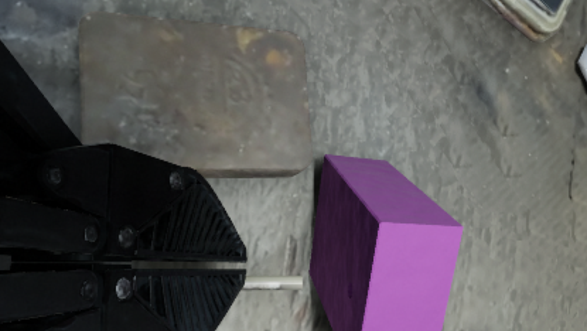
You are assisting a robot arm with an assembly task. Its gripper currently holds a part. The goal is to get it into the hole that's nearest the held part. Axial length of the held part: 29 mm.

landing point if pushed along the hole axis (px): (350, 283)
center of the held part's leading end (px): (302, 282)
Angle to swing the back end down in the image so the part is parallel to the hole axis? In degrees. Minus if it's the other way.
-1.0
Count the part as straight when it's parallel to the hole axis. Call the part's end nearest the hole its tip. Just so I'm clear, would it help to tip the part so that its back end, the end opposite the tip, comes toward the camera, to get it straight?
Yes
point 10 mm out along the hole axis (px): (321, 290)
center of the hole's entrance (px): (350, 290)
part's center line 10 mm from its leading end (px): (271, 283)
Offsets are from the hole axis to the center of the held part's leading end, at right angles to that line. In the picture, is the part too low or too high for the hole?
It's too high in the picture.
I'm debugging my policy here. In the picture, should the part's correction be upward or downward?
Downward
